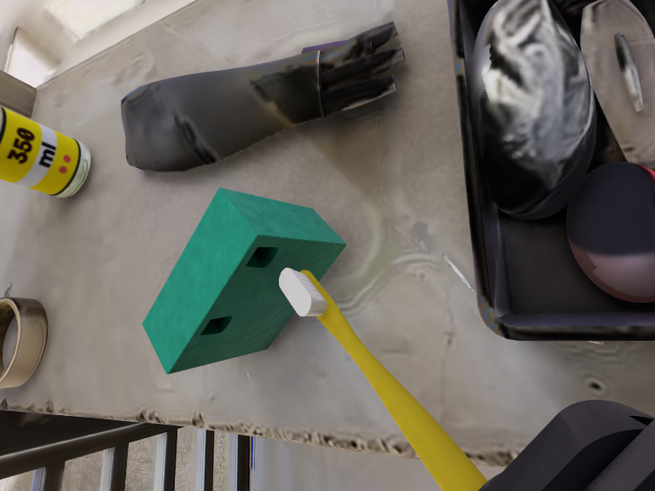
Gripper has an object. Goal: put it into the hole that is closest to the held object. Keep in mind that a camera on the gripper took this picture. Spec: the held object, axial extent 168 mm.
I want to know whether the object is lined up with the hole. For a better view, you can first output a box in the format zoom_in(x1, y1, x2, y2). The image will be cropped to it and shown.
zoom_in(190, 220, 350, 380)
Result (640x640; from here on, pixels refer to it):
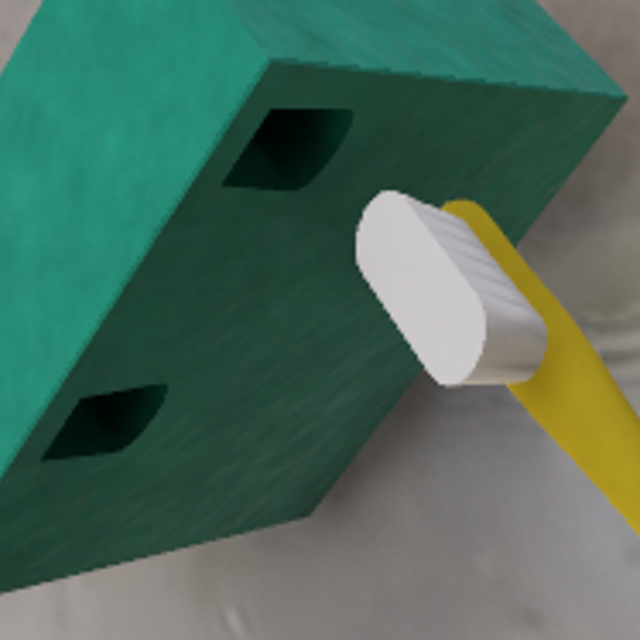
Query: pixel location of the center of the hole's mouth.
[292, 149]
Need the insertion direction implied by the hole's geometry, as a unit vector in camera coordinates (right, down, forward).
[-0.60, -0.65, 0.46]
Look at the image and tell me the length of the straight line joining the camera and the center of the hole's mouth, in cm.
18.8 cm
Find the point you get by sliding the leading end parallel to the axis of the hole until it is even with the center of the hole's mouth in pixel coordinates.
[331, 123]
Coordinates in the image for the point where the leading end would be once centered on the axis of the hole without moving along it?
[367, 245]
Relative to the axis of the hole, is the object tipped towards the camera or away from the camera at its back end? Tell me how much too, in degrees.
towards, 19°
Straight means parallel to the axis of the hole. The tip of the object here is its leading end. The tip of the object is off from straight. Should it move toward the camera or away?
toward
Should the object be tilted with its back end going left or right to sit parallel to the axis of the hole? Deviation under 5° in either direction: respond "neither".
neither
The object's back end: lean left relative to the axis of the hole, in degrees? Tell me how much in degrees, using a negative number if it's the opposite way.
+2
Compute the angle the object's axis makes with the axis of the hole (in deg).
19°
